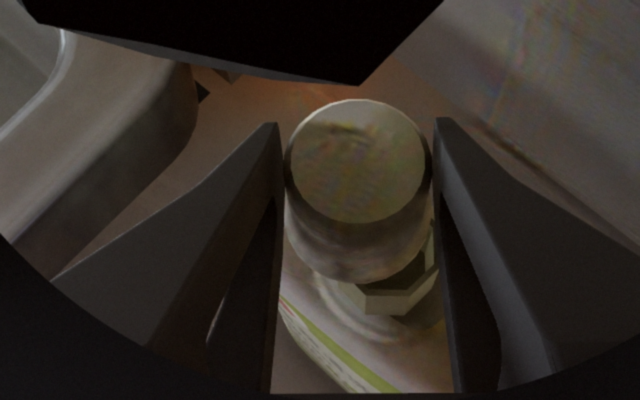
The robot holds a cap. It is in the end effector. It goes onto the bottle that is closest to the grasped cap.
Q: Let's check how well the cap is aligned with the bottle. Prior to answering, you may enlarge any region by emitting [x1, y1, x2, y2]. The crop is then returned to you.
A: [250, 80, 540, 370]
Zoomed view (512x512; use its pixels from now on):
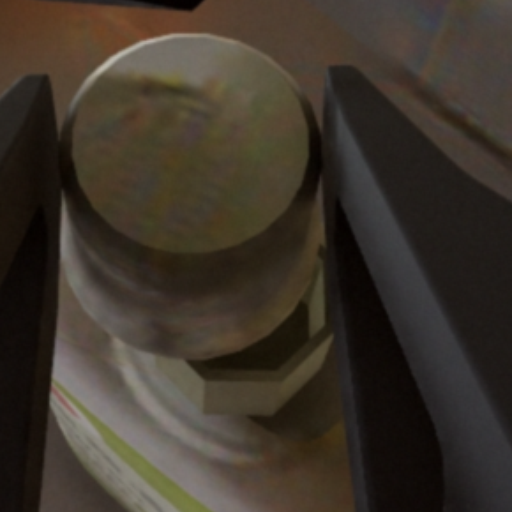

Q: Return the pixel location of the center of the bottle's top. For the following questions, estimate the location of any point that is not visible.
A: (243, 291)

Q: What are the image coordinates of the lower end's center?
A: (188, 234)

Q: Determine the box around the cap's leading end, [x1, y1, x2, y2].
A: [60, 118, 317, 359]

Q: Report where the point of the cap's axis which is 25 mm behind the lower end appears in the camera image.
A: (189, 147)

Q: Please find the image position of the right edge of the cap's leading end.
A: (317, 242)

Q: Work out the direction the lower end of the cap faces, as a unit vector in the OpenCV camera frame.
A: [0.04, 0.36, 0.93]

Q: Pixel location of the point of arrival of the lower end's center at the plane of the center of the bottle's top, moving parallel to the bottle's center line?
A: (188, 267)

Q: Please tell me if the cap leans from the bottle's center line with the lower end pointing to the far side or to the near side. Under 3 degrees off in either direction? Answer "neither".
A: neither

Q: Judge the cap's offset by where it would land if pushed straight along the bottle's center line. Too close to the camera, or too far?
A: Too far.

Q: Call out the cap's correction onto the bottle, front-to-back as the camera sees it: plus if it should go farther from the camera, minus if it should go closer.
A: -2.6 mm

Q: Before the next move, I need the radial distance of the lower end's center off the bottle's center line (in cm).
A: 0.74 cm
